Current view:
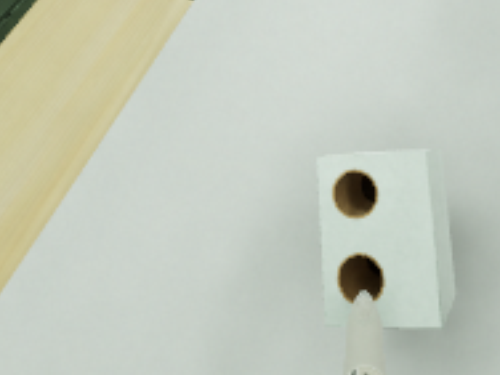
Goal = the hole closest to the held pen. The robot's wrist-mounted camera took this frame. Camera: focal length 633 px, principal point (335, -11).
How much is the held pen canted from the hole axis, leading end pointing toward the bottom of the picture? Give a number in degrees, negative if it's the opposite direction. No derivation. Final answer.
-7
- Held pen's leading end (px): (364, 296)
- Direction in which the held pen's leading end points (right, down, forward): [0.04, 0.11, 0.99]
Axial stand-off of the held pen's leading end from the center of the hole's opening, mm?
Unclear at this size: roughly 0 to 15 mm. A closer look would help.
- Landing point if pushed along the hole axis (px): (366, 294)
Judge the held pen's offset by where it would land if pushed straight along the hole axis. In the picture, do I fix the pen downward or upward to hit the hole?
Fix it upward in the picture.
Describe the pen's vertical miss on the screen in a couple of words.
Too far down
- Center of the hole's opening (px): (360, 279)
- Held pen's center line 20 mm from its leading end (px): (364, 322)
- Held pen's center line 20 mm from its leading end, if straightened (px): (348, 313)
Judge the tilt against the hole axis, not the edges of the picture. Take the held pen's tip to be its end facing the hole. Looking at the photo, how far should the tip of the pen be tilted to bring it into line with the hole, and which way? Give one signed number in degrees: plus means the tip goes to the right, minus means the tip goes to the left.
13°
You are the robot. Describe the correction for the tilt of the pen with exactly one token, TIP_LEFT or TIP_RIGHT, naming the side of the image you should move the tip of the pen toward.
TIP_RIGHT
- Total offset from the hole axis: 4.6 mm
